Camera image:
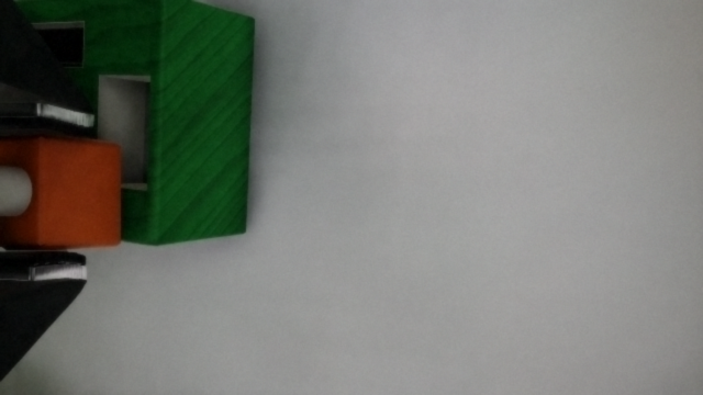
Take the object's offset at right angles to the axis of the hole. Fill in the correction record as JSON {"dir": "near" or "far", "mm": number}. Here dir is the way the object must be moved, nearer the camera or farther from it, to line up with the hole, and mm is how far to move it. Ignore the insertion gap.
{"dir": "near", "mm": 3.8}

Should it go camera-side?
Yes.

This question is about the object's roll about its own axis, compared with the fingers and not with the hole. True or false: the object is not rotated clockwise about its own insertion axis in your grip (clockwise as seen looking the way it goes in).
True

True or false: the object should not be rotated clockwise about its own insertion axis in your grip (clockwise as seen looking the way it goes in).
False

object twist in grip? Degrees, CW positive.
-3°

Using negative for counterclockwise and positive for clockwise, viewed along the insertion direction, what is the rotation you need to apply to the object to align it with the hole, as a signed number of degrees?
+7°

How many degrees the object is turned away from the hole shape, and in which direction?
7° counterclockwise

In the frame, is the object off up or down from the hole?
down

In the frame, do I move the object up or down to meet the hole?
up

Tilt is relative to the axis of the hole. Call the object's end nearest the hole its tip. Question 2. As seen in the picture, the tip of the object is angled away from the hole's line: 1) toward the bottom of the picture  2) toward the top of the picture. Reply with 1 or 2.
1

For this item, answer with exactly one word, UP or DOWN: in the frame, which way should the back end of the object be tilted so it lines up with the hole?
DOWN
